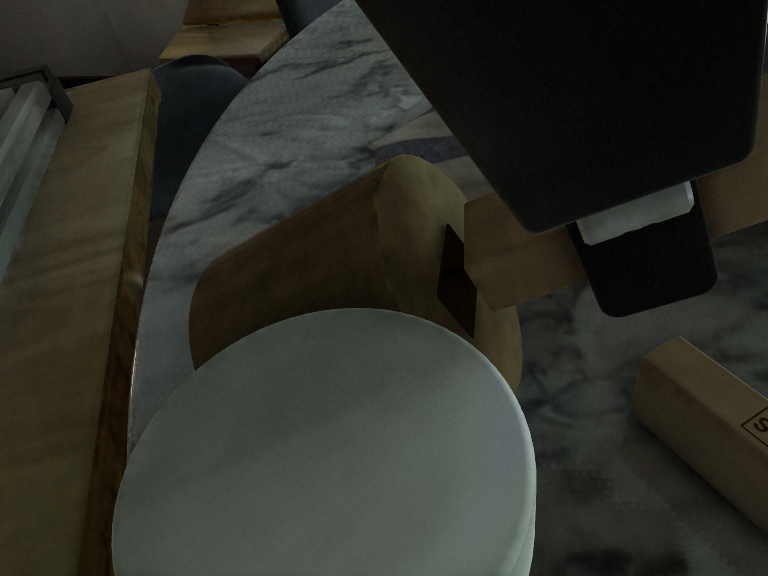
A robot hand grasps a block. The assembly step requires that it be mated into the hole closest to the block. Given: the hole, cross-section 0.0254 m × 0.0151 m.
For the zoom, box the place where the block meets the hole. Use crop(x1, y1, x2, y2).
crop(330, 120, 590, 380)
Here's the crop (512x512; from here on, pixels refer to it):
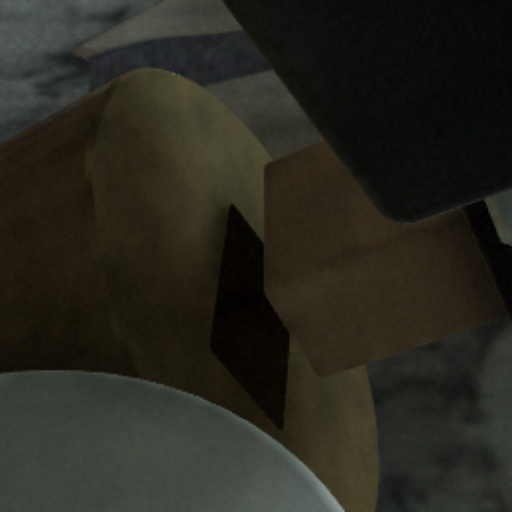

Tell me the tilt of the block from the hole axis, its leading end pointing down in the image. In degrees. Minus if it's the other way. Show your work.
Leading end at [288, 268]
10 mm back along its center line: [371, 236]
If it were straight, that would be at [367, 235]
The difference has a component of 1.9 px down in the image
At about 9.01 px/mm, that's 1.9 / 9.01 = 0.2 mm
Its rear end leans asin(0.2 / 10) = 1° that way, so its leading end points up in the image
=> -1

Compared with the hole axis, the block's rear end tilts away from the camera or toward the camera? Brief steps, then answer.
If it were straight, the block would be seen about 69° from end-on
It's seen about 75° from end-on
Its rear end leans 75 - 69 = 6° away from the camera, so its leading end points toward the camera
=> away

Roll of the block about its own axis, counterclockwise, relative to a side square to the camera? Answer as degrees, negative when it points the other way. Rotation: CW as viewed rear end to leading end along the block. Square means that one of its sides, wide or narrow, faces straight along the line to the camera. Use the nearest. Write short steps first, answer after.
Across its leading end, its midline runs from [260, 222] to [315, 311]
Square to the camera, that would run from [266, 209] to [311, 327]
So it's rolled about 35° counterclockwise
=> 35

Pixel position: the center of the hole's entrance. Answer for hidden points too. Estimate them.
[255, 312]

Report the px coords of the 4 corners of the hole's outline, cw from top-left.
[230, 200], [293, 282], [282, 434], [209, 348]

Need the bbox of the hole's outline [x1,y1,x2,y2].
[209, 200, 293, 434]

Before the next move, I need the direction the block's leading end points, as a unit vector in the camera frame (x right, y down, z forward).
[-0.85, 0.33, 0.41]

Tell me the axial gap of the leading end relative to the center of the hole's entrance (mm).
5.2

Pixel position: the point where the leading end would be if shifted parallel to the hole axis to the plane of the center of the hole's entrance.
[249, 284]
